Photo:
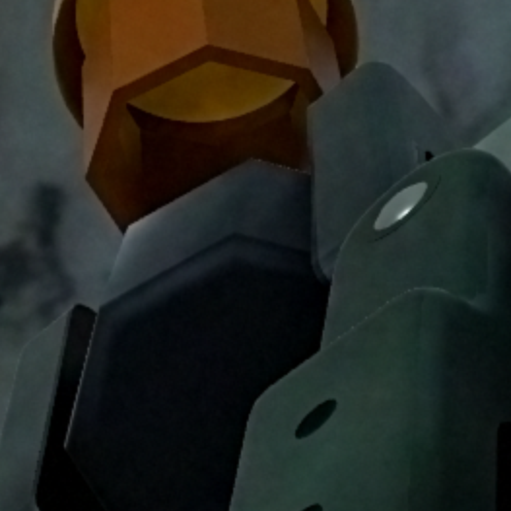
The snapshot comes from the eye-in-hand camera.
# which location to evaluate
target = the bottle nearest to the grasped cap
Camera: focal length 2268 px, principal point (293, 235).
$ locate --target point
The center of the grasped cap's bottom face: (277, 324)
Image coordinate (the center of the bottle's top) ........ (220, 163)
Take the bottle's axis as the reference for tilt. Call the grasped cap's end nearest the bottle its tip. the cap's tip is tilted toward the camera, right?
no

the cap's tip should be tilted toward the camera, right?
yes

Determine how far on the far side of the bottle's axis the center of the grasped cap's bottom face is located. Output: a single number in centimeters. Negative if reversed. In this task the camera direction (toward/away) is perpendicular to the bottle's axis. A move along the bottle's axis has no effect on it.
0.34

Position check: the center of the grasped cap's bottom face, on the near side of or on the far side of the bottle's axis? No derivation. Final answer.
far side

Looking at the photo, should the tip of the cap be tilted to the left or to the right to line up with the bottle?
To the left.

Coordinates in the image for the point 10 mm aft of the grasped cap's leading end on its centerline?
(270, 372)

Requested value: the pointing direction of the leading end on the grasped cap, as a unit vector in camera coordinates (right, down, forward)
[0.04, -0.30, 0.95]

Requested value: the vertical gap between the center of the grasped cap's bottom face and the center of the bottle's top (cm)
1.83 cm

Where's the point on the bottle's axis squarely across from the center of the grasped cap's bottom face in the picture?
(236, 292)

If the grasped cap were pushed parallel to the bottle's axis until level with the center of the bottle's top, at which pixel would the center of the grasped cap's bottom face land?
(258, 193)
